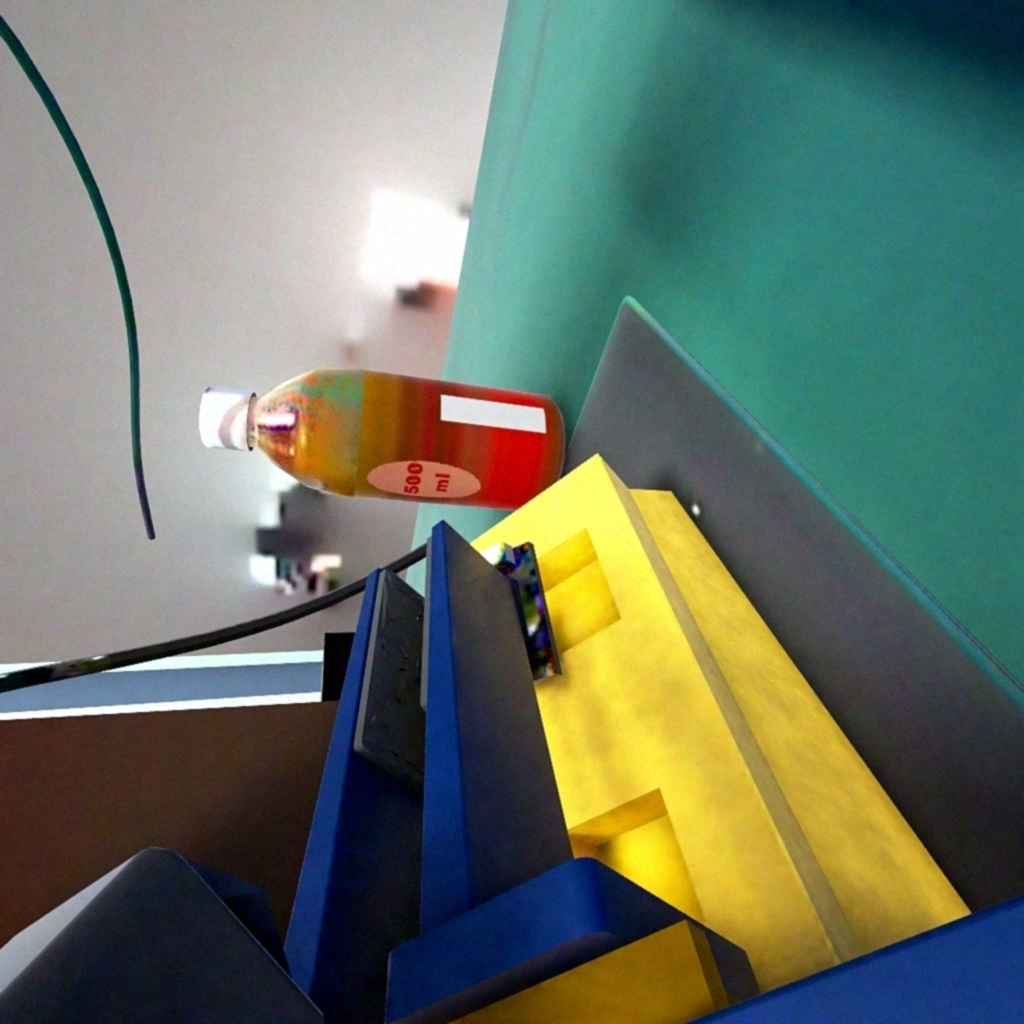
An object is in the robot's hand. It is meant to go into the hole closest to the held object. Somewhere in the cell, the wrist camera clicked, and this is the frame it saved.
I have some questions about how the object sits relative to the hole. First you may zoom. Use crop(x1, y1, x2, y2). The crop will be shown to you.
crop(300, 470, 750, 920)
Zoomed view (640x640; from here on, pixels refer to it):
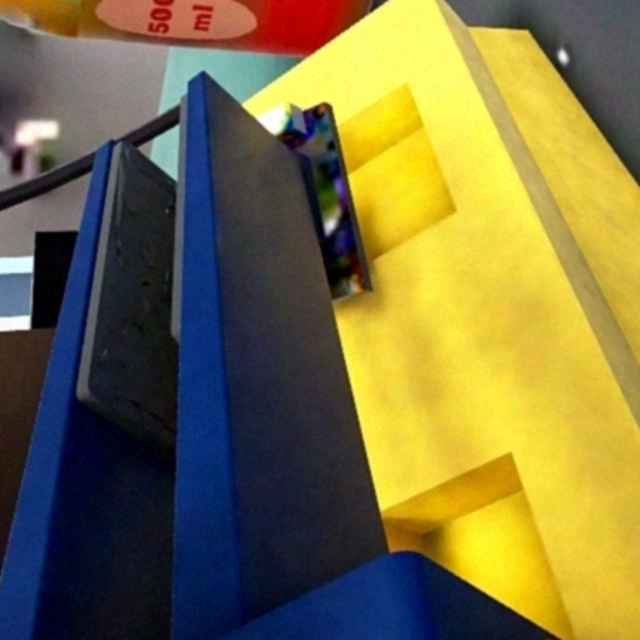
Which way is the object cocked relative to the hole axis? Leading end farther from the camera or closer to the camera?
farther
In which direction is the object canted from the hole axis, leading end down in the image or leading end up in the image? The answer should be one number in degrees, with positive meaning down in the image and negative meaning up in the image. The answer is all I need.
-8
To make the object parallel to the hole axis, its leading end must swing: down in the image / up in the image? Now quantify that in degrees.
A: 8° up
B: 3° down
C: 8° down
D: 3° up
C
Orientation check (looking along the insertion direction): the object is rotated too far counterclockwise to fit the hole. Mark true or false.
False
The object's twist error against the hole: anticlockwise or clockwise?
The twist error is clockwise.
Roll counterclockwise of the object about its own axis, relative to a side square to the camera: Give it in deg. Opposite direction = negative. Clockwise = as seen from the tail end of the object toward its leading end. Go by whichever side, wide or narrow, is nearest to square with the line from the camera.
32
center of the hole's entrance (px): [358, 185]
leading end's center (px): [270, 222]
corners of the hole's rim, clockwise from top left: [280, 164], [407, 80], [457, 211], [303, 301]
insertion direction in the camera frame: [0.61, 0.54, 0.58]
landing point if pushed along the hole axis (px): [322, 257]
